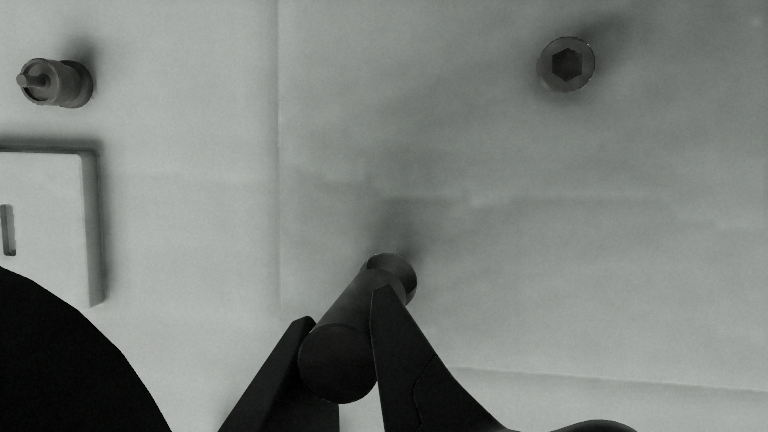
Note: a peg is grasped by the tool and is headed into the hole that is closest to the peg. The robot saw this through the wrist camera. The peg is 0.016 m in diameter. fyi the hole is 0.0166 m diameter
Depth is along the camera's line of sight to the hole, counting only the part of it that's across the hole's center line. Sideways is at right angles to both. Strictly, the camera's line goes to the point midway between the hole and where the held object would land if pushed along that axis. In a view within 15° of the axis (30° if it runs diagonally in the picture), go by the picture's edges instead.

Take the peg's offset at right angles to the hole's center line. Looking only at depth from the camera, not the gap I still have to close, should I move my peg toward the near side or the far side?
Toward the near side.
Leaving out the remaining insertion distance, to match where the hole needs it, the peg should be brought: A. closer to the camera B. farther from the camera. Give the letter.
A
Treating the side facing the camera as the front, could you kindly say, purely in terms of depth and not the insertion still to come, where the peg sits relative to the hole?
Behind it
